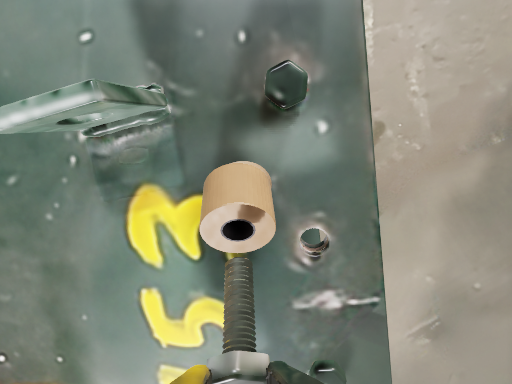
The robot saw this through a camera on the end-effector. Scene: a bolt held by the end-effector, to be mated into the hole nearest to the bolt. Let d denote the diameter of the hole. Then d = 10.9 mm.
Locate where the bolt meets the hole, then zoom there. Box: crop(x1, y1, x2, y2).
crop(140, 160, 350, 370)
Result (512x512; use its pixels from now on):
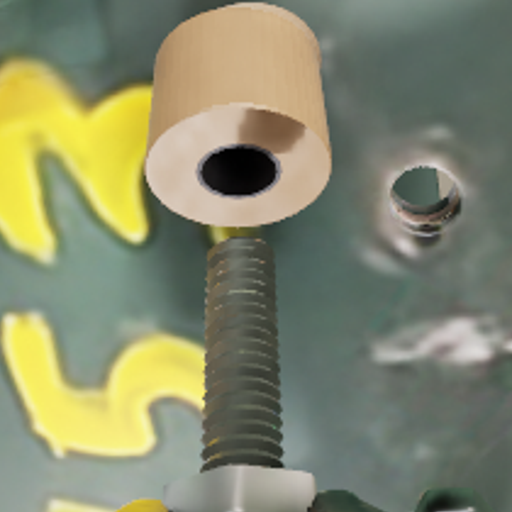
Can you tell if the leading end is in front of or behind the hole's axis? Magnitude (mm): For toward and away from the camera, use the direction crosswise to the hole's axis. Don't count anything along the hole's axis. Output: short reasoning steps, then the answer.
Leading end at (240, 252), hole at (239, 172)
Gap along the axis ≈ 11.5 mm
Pushed straight in, it lands at (239, 186)
Its miss has a component of 13.9 px away from the viewer
Scale that way ≈ 4.34 px/mm
Offset = 13.9 / 4.34 = 3.2 mm
Answer: behind, 3.2 mm
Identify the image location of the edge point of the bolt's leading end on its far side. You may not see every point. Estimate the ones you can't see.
(241, 271)
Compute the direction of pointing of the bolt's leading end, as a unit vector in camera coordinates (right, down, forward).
[-0.05, -0.69, 0.72]
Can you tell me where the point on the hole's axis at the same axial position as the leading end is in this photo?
(240, 239)
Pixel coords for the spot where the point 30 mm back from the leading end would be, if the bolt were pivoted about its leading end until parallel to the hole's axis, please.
(245, 491)
